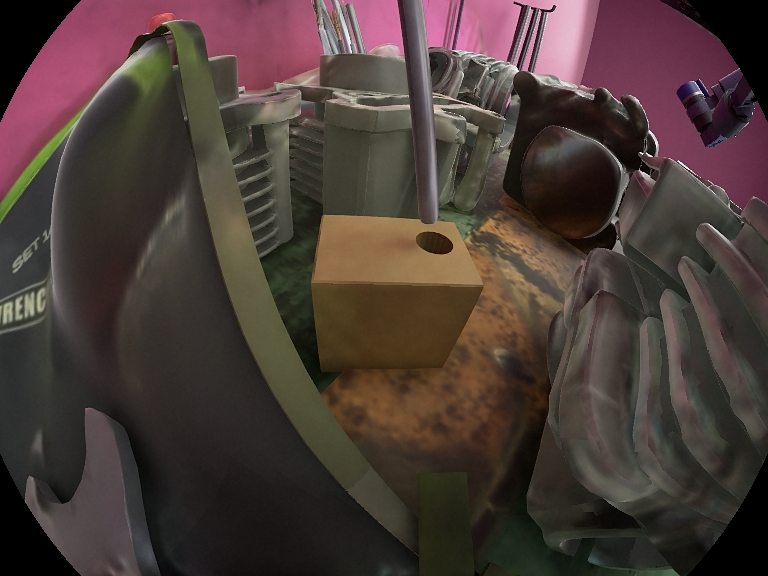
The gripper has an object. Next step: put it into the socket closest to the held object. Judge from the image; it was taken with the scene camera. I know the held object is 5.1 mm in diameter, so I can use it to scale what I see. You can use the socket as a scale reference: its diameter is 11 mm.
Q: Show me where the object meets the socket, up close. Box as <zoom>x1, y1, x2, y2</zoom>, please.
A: <zoom>340, 120, 520, 300</zoom>
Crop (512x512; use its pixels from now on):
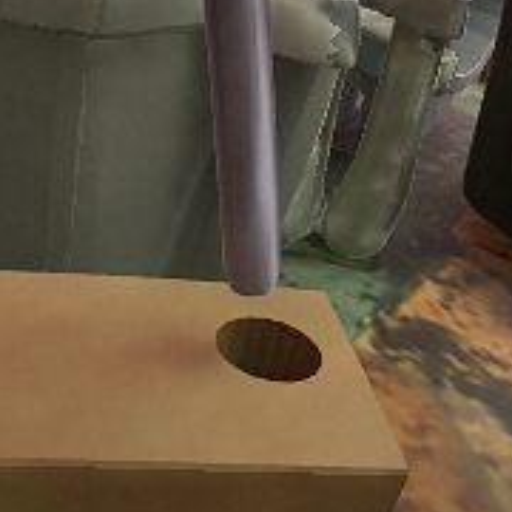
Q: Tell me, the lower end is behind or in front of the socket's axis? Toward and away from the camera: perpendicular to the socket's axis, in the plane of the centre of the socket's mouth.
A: in front
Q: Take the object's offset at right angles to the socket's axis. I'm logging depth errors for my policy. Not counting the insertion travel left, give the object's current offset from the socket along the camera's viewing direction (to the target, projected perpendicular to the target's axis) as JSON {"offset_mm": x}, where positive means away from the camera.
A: {"offset_mm": -2.3}
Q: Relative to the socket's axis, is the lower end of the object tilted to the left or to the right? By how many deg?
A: right, 13 deg
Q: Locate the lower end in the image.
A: (253, 284)
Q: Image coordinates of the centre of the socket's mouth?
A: (269, 348)
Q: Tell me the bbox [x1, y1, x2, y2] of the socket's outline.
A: [214, 317, 322, 382]
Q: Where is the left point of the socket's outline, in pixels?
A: (215, 334)
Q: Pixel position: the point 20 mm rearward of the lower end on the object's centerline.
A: (241, 74)
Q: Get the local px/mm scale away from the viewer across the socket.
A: 5.5
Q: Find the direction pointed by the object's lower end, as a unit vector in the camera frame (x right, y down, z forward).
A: [0.12, 0.73, 0.67]
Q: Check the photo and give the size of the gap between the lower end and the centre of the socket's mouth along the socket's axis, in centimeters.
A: 0.79 cm
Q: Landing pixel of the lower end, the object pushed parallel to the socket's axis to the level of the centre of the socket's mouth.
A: (236, 353)
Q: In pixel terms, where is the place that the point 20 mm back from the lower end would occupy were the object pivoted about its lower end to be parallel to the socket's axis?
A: (300, 80)
